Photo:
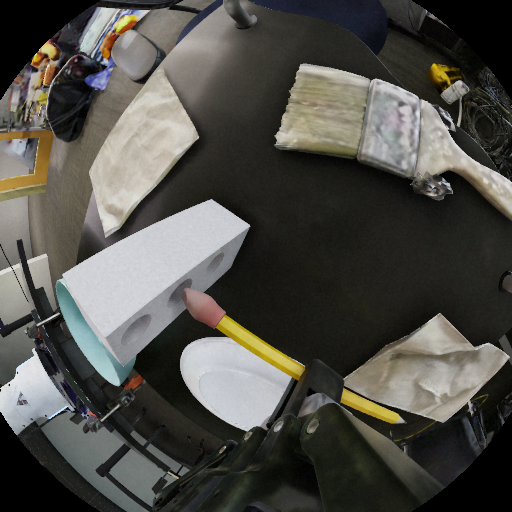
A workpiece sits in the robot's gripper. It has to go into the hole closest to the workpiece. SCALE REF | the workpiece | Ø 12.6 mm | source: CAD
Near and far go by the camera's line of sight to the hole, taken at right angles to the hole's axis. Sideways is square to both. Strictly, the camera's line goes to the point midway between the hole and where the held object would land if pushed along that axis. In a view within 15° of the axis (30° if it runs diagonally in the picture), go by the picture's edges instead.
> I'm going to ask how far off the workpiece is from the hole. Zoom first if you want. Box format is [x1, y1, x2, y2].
[130, 240, 270, 380]
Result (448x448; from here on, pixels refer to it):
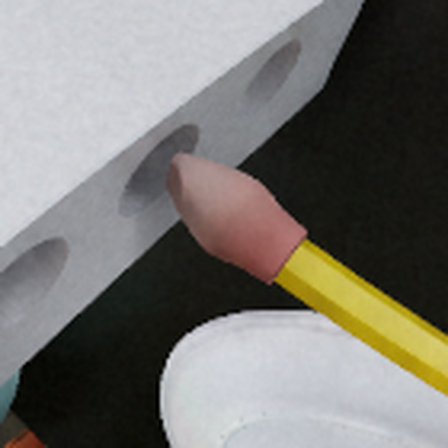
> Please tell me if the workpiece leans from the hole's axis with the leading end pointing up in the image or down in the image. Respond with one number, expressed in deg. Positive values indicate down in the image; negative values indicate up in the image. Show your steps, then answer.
Leading end at x=171, y=167
30 mm back along its center line: x=338, y=294
If it were straight, that would be at x=335, y=299
The difference has a component of 6.5 px up in the image
At about 7.06 px/mm, that's 6.5 / 7.06 = 0.9 mm
Its tail end leans asin(0.9 / 30) = 2° that way, so its leading end points down in the image
Answer: 2
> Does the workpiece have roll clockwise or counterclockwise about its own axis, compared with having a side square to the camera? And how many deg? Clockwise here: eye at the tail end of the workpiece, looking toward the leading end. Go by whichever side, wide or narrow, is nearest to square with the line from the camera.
Clockwise, 31°
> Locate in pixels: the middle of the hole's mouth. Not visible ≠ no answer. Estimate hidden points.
x=160, y=171
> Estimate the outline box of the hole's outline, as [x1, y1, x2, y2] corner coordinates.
[118, 123, 199, 217]
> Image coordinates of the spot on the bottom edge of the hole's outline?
x=122, y=216
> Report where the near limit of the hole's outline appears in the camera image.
x=144, y=158
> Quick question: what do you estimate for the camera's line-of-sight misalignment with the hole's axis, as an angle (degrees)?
72°
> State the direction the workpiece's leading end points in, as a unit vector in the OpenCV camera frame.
[-0.81, -0.57, 0.08]
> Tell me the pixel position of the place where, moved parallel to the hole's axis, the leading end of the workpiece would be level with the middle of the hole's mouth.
x=163, y=161
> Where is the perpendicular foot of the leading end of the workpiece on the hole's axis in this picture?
x=167, y=177
